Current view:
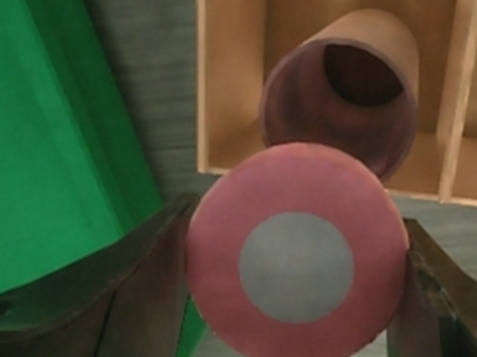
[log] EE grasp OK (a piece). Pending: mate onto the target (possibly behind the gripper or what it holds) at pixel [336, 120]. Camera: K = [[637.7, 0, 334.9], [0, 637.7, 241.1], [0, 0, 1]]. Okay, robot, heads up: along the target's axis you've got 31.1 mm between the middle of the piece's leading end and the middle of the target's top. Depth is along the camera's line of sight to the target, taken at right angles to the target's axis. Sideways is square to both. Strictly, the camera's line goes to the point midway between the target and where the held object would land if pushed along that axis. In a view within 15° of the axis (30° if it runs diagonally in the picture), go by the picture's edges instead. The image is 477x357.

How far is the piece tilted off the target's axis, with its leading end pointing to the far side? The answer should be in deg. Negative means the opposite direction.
13
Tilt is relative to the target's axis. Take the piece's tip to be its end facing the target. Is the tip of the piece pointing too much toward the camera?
No
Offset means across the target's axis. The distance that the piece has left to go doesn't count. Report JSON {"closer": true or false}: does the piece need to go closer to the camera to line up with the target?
{"closer": true}
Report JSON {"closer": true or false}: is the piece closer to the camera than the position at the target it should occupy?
{"closer": false}
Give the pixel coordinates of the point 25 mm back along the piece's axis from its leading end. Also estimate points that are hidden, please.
(296,268)
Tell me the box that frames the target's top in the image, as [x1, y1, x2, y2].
[258, 38, 416, 195]
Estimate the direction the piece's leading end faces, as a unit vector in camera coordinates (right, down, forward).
[-0.01, -0.21, 0.98]
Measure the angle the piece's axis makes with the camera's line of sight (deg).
12°
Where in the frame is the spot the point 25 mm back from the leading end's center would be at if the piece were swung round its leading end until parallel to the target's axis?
(280,292)
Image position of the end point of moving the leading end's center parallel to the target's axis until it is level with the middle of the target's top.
(321,195)
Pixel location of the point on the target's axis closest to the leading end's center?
(318,152)
